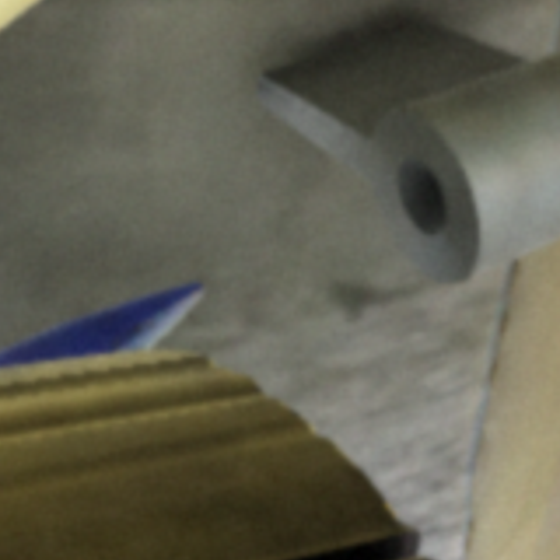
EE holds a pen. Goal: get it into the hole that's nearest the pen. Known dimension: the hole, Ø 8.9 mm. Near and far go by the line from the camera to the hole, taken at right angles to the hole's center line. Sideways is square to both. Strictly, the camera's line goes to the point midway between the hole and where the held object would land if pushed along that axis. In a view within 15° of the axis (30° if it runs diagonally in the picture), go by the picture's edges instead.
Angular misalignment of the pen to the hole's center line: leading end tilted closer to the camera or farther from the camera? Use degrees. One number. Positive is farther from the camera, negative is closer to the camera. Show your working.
If it were straight, the pen would be seen about 71° from end-on
It's seen about 44° from end-on
Its rear end leans 71 - 44 = 27° closer to the camera, so its leading end points farther from the camera
Answer: 27
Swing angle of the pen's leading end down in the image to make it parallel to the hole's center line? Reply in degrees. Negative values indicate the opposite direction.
6
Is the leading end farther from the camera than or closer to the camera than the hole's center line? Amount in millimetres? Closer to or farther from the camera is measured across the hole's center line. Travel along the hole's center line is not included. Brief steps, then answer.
Leading end at [199, 288], hole at [421, 196]
Gap along the axis ≈ 27.3 mm
Pushed straight in, it lands at [421, 199]
Its miss has a component of 1.2 px farther from the camera
Scale that way ≈ 4.66 px/mm
Offset = 1.2 / 4.66 = 0.3 mm
Answer: 0.3 mm farther
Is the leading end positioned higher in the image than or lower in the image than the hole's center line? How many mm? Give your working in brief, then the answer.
Leading end at [199, 288], hole at [421, 196]
Gap along the axis ≈ 27.3 mm
Pushed straight in, it lands at [421, 199]
Its miss has a component of 2.7 px down in the image
Scale that way ≈ 9.25 px/mm
Offset = 2.7 / 9.25 = 0.3 mm
Answer: 0.3 mm lower
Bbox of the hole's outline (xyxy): [397, 158, 446, 235]
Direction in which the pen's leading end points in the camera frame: [0.52, -0.14, 0.84]
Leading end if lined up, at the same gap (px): [199, 285]
